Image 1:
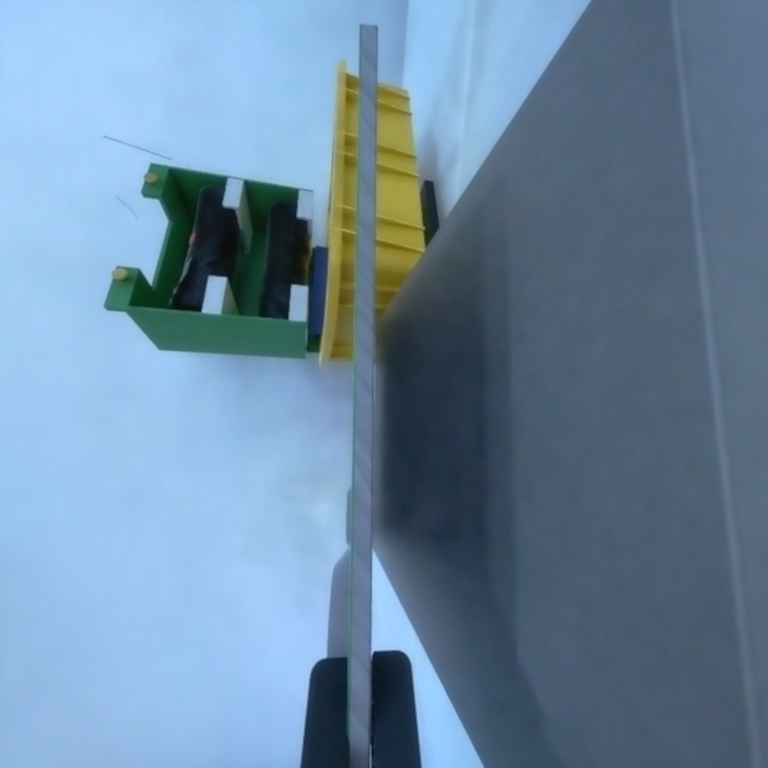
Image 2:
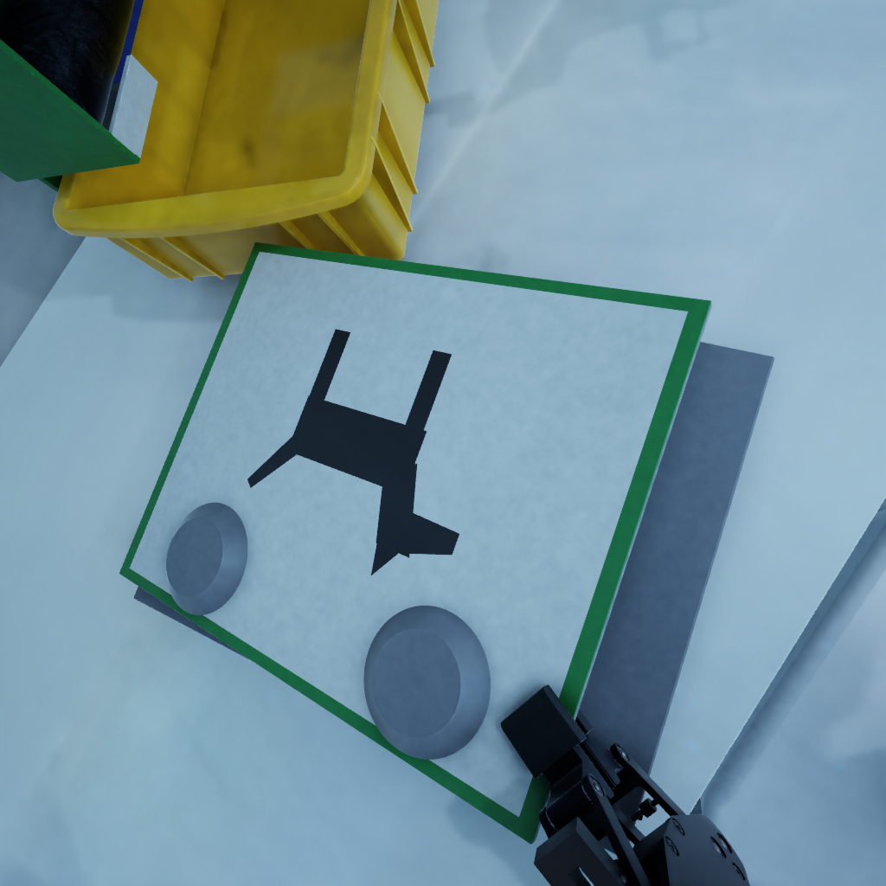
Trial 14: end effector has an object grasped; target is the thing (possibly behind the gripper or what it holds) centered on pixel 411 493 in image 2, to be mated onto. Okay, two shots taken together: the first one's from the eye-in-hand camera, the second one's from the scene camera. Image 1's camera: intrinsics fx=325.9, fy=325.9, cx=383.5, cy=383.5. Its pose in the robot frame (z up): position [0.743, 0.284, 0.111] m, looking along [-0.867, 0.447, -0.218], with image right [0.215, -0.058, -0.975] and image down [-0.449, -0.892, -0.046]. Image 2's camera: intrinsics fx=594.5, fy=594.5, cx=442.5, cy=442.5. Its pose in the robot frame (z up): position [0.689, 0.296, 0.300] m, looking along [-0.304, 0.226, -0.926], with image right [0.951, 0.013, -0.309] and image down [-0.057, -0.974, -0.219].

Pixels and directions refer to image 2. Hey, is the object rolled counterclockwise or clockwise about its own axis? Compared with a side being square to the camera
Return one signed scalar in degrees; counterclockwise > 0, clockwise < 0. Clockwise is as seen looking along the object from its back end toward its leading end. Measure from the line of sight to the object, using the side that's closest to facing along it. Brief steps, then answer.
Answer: Across its leading end, its midline runs from [282, 676] to [436, 269]
Square to the camera, that would run from [280, 674] to [439, 269]
So it's rolled about 1° counterclockwise
Answer: 1
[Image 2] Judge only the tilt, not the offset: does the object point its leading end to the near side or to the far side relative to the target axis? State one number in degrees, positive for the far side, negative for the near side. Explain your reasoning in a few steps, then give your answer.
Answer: If it were straight, the object would be seen about 28° from end-on
It's seen about 37° from end-on
Its back end leans 37 - 28 = 9° to the far side, so its leading end points to the near side
Answer: -9
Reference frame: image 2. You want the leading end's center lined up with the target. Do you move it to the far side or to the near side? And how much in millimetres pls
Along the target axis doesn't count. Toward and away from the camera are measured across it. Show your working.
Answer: Image 2: leading end at [362, 465], target at [411, 493]
Image 1: leading end at [365, 426], target at [420, 434]
Let g be the gap along the axis, d the offset away from image 2's camera, and s the offset downward in image 2
s ≈ -2.7 mm
In image 2 it looks 23.1 mm out along the axis: 0.38 g + 0.92 d + 0.01 s = 23.1
In image 1 it looks 29.0 mm out along the axis: 0.94 g + 0.33 d + 0.02 s = 29.0
Solving: g = 25.8 mm, d = 14.5 mm
Answer: Near side, 14.5 mm
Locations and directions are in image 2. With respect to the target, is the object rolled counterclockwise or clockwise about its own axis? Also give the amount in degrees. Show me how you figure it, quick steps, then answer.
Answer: Across its leading end, its midline runs from [282, 676] to [436, 269]
Matched to the target, that would run from [284, 677] to [434, 268]
So it's rolled about 1° clockwise
Answer: Clockwise, 1 degree
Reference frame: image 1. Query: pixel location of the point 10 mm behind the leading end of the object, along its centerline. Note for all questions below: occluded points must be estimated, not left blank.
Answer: [346, 426]
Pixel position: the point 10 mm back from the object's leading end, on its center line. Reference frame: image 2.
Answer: [348, 460]
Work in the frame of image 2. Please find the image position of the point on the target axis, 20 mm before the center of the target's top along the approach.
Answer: [394, 486]
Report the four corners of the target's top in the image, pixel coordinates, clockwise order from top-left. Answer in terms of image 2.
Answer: [272, 251], [777, 355], [625, 862], [130, 599]
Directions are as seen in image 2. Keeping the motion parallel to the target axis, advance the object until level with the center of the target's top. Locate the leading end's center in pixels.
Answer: [387, 476]
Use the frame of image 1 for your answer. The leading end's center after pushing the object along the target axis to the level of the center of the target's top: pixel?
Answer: [412, 427]
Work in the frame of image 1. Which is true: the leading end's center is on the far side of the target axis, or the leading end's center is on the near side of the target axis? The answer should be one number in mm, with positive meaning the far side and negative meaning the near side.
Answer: 14.1
